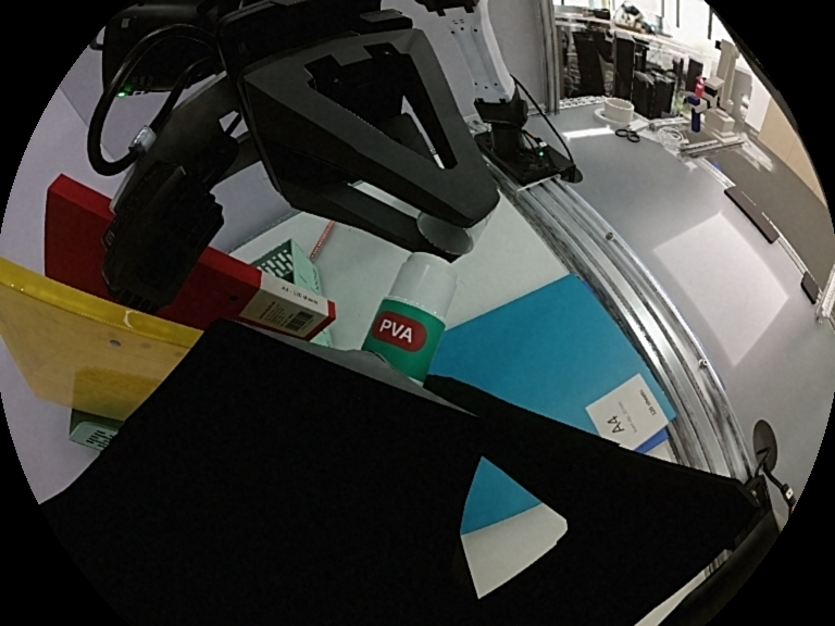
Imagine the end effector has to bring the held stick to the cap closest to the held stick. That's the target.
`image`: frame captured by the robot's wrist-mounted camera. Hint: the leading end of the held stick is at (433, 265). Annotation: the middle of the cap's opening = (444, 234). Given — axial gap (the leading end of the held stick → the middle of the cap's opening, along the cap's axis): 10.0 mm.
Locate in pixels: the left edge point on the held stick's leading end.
(409, 254)
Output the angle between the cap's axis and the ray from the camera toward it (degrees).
58°
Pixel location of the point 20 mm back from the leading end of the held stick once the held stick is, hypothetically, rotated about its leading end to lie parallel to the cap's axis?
(398, 321)
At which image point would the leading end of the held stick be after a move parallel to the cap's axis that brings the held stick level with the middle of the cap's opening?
(448, 240)
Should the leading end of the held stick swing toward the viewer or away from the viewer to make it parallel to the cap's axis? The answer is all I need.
away
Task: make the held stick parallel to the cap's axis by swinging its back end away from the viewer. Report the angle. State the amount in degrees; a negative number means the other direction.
-3
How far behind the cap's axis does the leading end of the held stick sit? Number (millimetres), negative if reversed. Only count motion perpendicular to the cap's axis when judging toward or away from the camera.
2
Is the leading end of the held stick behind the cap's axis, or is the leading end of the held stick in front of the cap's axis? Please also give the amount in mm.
behind, 2 mm
